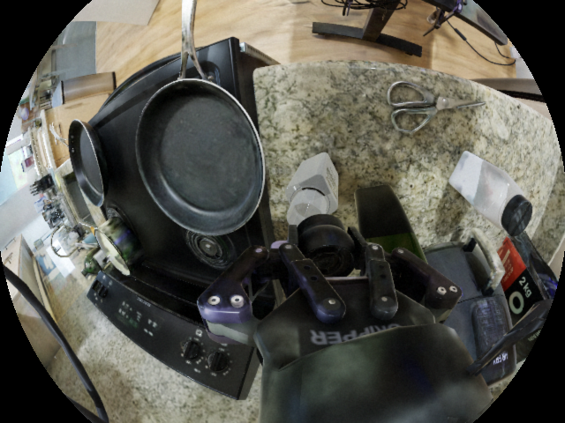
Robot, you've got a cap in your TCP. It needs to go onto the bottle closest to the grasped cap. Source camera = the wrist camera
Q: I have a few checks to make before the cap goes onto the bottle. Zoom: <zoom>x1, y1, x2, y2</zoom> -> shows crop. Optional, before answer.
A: <zoom>280, 170, 410, 300</zoom>
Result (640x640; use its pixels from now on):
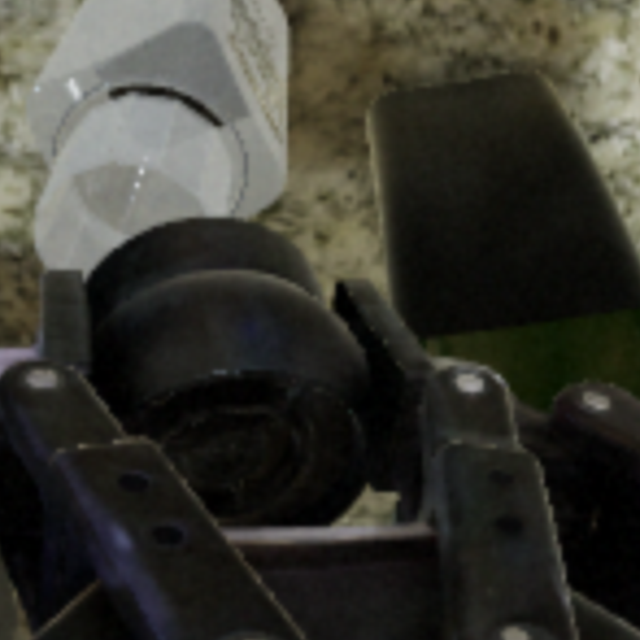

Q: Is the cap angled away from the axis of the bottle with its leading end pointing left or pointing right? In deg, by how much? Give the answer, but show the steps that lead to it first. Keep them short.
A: Leading end at (197, 321)
30 mm back along its center line: (222, 438)
If it were straight, that would be at (177, 432)
The difference has a component of 45.2 px right
At about 6.13 px/mm, that's 45.2 / 6.13 = 7.4 mm
Its rear end leans asin(7.4 / 30) = 14° that way, so its leading end points left
=> Left, 14 deg

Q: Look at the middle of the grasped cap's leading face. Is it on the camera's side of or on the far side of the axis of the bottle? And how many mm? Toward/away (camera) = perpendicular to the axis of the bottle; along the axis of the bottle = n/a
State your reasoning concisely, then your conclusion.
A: Leading end at (197, 321), bottle at (125, 241)
Gap along the axis ≈ 29.2 mm
Pushed straight on, it lands at (211, 237)
Its miss has a component of 23.6 px towards the camera
Scale that way ≈ 3.95 px/mm
Offset = 23.6 / 3.95 = 6.0 mm
=> Camera's side, 6.0 mm

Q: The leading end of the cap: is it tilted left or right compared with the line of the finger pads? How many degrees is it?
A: Left, 1 deg
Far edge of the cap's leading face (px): (172, 411)
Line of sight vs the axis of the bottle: 34 deg
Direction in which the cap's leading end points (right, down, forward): [0.01, -0.54, 0.84]
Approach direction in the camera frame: [0.26, -0.50, 0.82]
